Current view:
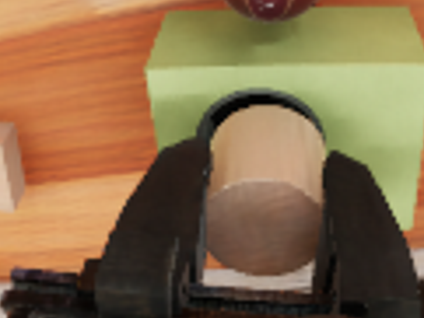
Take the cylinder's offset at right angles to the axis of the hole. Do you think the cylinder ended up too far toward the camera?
Yes

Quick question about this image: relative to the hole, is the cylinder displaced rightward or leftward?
It's displaced rightward.
